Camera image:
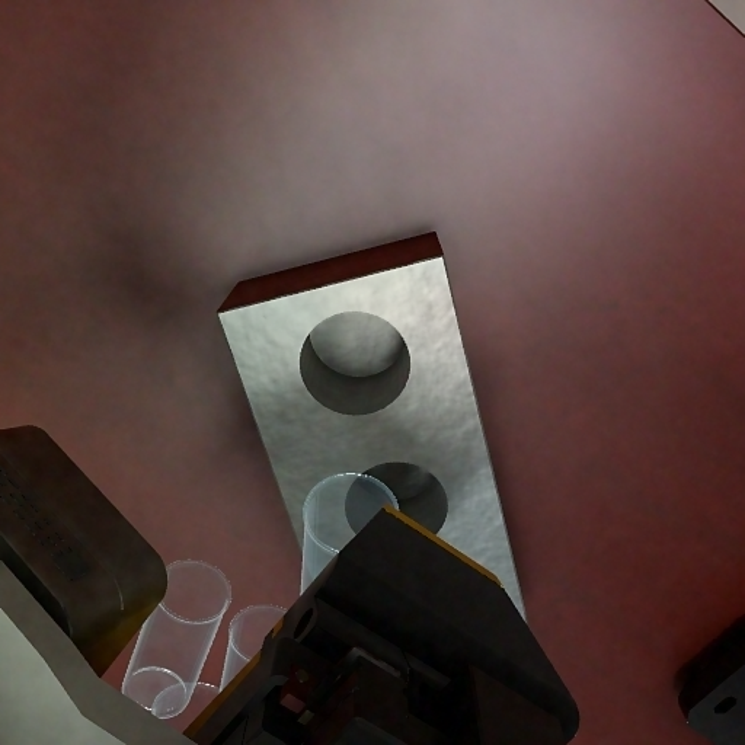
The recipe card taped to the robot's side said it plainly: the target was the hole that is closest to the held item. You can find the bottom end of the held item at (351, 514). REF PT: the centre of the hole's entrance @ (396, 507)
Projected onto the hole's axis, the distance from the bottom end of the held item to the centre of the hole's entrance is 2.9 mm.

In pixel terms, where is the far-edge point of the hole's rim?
(394, 551)
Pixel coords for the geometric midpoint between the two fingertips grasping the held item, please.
(345, 587)
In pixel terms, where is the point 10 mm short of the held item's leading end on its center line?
(350, 531)
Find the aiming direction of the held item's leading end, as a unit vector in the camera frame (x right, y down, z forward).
[0.01, -0.37, 0.93]
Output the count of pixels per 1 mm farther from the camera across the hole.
2.6
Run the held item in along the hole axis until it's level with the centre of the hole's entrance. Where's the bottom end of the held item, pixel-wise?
(351, 509)
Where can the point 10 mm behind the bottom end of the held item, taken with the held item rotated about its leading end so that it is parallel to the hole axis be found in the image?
(349, 531)
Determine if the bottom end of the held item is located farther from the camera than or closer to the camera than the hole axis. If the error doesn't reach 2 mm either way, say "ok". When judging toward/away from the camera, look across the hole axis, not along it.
ok
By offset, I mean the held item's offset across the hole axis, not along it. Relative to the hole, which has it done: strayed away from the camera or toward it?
away
